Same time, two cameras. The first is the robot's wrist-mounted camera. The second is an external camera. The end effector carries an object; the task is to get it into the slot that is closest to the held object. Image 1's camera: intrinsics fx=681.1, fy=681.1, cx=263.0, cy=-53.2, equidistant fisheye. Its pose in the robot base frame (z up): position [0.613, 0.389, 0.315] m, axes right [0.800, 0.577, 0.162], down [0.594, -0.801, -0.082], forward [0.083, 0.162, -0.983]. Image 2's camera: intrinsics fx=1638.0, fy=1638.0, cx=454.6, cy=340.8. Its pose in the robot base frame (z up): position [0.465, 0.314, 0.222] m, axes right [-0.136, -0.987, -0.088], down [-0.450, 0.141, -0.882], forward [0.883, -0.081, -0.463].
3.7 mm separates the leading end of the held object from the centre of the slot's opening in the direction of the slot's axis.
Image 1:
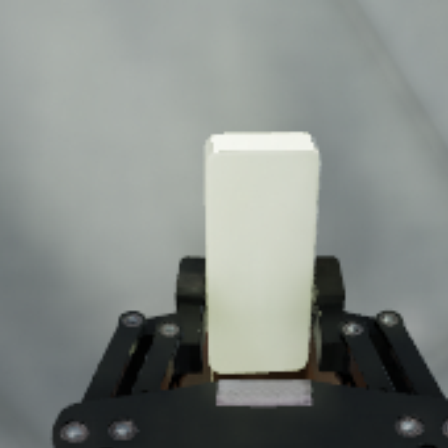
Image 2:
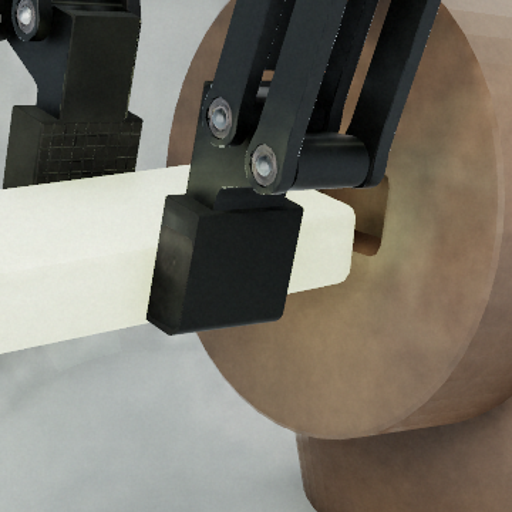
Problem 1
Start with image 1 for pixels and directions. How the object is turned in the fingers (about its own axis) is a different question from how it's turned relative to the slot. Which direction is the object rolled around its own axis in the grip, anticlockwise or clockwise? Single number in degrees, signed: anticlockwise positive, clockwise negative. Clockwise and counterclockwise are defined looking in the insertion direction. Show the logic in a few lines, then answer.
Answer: Across its leading end, its midline runs from [212, 363] to [302, 360]
Square in the fingers, that would run from [212, 361] to [302, 361]
So it's rolled about 3° anticlockwise
So: 3
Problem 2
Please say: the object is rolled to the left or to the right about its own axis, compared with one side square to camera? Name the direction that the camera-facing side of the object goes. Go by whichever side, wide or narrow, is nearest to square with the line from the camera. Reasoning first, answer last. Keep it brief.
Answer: Across its leading end, its midline runs from [212, 363] to [302, 360]
Square to the camera, that would run from [212, 360] to [303, 362]
So it's rolled about 5° to the right
So: Right
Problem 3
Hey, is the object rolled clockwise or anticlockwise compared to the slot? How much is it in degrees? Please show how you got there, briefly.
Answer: Across its leading end, its midline runs from [212, 363] to [302, 360]
Matched to the slot, that would run from [212, 366] to [301, 357]
So it's rolled about 5° clockwise
So: Clockwise, 5 degrees
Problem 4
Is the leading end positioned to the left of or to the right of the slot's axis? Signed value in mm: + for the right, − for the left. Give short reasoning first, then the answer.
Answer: Leading end at [257, 362], slot at [262, 375]
Gap along the axis ≈ 3.7 mm
Pushed straight in, it lands at [257, 369]
Its miss has a component of 5.3 px to the left
Scale that way ≈ 3.2 px/mm
Offset = 5.3 / 3.2 = 1.7 mm
So: -1.7
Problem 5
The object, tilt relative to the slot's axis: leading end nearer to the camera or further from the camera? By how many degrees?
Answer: Nearer, 8 degrees
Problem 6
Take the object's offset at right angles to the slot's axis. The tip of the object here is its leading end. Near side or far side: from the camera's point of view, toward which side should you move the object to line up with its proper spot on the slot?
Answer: Near side
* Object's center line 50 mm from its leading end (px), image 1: [260, 232]
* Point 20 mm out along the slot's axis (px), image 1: [263, 335]
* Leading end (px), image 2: [300, 216]
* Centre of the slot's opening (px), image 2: [315, 196]
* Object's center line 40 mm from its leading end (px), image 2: [79, 254]
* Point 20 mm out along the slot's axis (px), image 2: [217, 195]
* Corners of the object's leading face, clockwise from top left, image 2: [248, 155], [363, 207], [356, 280], [242, 224]
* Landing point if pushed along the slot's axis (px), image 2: [317, 216]
